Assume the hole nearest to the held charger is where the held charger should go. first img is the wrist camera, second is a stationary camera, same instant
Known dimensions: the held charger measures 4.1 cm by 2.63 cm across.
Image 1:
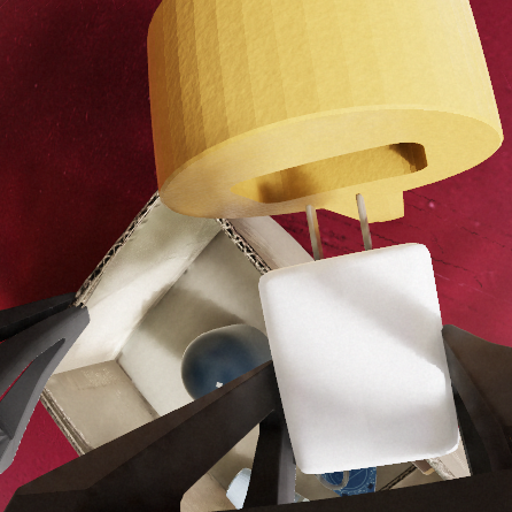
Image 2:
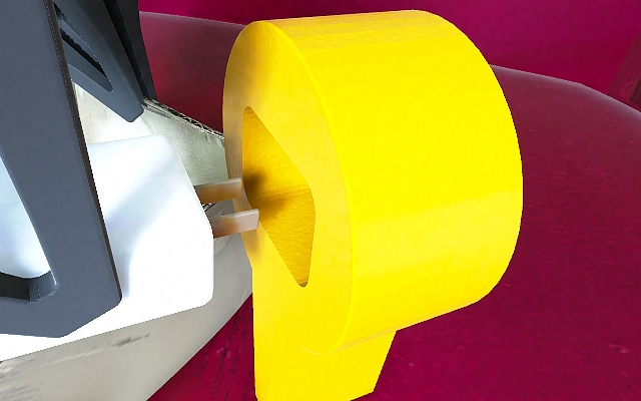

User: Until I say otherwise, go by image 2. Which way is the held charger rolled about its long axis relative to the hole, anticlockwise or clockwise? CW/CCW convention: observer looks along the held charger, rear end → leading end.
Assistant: Clockwise

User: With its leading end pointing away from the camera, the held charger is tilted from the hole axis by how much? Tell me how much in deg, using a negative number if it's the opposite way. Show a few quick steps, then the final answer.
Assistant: If it were straight, the held charger would be seen about 74° from end-on
It's seen about 73° from end-on
Its rear end leans 74 - 73 = 1° nearer to the camera, so its leading end points further from the camera
=> 1

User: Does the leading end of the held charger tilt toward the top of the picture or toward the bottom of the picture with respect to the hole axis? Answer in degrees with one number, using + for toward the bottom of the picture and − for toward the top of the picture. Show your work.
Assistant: Leading end at (249, 202)
50 mm back along its center line: (31, 247)
If it were straight, that would be at (32, 248)
The difference has a component of 1.2 px toward the top of the picture
At about 4.61 px/mm, that's 1.2 / 4.61 = 0.3 mm
Its rear end leans asin(0.3 / 50) = 0° that way
=> 0

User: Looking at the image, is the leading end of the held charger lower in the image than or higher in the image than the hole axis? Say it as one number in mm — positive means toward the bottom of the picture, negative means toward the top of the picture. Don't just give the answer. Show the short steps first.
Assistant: Leading end at (249, 202), hole at (273, 193)
Gap along the axis ≈ 5.8 mm
Pushed straight in, it lands at (271, 197)
Its miss has a component of 3.8 px toward the bottom of the picture
Scale that way ≈ 3.9 px/mm
Offset = 3.8 / 3.9 = 1.0 mm
=> 1.0

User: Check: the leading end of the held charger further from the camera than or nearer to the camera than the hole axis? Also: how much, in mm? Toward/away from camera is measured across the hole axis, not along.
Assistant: Further, 2.3 mm

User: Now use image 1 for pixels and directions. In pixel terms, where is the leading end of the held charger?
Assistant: (334, 200)

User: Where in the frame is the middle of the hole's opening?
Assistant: (333, 175)

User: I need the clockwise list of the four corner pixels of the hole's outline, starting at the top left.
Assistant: (219, 188), (422, 138), (429, 170), (269, 205)

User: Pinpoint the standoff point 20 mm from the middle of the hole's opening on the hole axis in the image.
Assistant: (347, 254)

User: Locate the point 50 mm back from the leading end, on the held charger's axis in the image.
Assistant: (370, 396)

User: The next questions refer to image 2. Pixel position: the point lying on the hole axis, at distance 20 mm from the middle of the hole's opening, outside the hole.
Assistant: (195, 209)

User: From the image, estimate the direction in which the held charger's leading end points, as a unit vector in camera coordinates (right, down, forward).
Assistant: [0.89, -0.19, 0.40]

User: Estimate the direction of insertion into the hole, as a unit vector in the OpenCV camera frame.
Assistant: [0.89, -0.20, 0.40]

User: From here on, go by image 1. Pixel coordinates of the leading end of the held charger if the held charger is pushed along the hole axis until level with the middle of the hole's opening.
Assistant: (330, 178)
